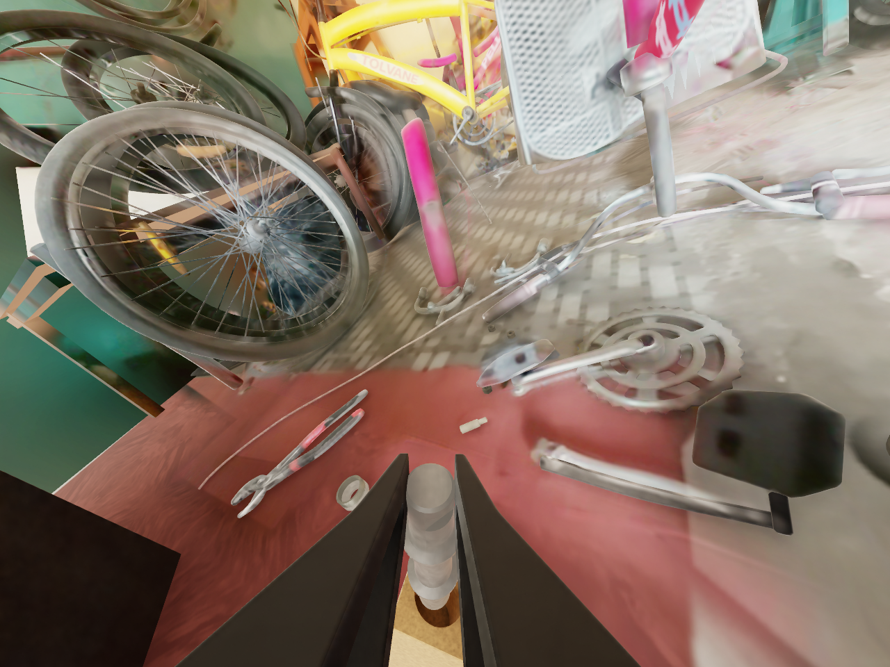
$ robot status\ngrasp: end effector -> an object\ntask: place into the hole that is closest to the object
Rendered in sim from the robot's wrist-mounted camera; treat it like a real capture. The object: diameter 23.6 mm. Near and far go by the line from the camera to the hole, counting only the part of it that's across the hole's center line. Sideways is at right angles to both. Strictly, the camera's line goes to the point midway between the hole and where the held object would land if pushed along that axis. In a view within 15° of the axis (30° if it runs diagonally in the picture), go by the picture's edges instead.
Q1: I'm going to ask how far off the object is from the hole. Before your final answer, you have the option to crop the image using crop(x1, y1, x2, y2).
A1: crop(350, 470, 540, 660)
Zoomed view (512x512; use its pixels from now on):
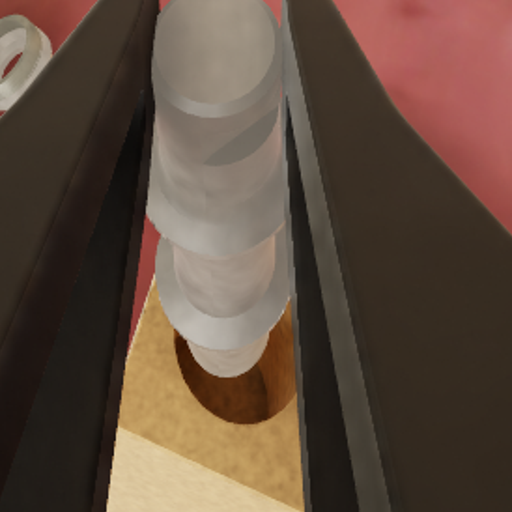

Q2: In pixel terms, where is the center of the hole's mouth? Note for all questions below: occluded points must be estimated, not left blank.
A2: (241, 333)

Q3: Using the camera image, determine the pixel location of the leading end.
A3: (227, 323)

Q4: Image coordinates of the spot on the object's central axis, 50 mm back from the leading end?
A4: (223, 222)

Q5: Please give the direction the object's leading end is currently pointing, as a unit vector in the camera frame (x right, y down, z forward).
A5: [-0.01, 0.81, 0.59]

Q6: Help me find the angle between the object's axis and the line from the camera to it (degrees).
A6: 14°

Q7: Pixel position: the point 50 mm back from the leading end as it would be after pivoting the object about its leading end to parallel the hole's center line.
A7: (289, 189)

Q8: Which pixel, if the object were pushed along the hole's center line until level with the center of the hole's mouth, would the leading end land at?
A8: (222, 336)

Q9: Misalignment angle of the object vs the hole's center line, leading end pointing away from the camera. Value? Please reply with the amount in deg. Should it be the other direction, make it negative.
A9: 11

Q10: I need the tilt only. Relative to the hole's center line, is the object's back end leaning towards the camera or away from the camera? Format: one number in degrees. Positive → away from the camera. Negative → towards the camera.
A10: -11

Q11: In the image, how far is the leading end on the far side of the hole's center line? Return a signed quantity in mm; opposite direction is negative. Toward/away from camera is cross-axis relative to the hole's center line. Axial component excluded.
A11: -2.6

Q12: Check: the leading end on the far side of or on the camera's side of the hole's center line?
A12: camera's side

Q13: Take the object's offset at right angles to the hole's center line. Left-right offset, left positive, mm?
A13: 3.1 mm

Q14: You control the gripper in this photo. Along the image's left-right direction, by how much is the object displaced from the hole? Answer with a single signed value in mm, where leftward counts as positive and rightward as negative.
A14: +3.1 mm
